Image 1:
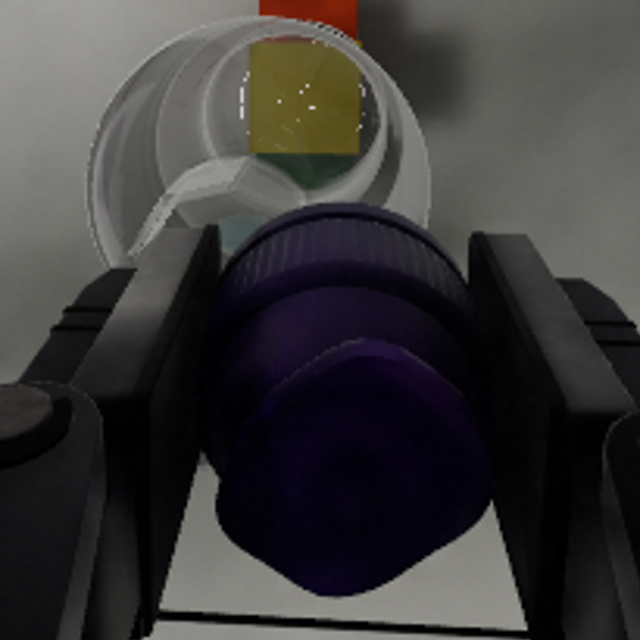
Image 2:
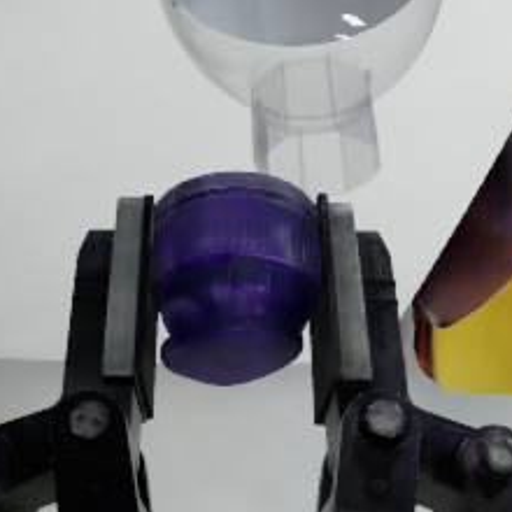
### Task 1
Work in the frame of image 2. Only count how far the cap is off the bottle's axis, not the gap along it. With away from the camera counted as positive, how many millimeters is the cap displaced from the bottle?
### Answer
-3.1 mm
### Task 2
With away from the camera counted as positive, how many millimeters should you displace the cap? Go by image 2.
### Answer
3.1 mm
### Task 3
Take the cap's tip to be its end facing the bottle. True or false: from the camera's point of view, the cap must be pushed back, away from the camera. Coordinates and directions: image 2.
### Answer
True
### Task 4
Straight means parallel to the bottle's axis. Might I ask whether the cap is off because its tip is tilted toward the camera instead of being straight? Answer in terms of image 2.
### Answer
No
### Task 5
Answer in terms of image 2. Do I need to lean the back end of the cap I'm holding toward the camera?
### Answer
No.
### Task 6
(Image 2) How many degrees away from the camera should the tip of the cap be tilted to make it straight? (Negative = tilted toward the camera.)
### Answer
-6°
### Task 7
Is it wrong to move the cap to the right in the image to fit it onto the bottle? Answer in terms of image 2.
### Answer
No
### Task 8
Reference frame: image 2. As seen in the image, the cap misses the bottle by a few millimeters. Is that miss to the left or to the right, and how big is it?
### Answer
To the left, 16.9 mm
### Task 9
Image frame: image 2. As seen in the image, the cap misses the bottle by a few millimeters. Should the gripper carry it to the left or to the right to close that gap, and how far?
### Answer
To the right, 16.9 mm
